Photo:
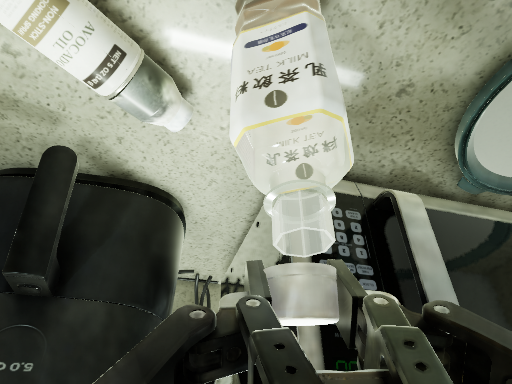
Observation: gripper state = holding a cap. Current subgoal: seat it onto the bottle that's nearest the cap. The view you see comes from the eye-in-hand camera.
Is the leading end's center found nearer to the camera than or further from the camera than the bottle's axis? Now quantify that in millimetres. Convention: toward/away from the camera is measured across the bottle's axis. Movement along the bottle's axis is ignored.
further, 8 mm
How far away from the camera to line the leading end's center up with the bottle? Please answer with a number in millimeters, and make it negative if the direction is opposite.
-8
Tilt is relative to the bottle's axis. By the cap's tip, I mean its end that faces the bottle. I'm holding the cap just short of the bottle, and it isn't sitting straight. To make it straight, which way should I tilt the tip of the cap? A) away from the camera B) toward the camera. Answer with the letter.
A
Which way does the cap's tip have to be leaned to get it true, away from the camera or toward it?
Away
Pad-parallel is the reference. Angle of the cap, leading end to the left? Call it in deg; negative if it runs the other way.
-1
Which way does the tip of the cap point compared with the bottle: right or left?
Right
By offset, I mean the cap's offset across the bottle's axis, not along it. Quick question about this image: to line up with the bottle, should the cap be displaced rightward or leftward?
It should be displaced rightward.
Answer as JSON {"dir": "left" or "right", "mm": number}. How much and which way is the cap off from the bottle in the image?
{"dir": "left", "mm": 3}
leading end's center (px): (298, 269)
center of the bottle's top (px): (303, 243)
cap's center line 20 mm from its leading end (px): (301, 318)
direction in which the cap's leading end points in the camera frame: [-0.01, -0.93, 0.38]
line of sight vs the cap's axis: 80°
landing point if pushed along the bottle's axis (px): (297, 252)
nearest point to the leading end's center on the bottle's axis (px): (305, 260)
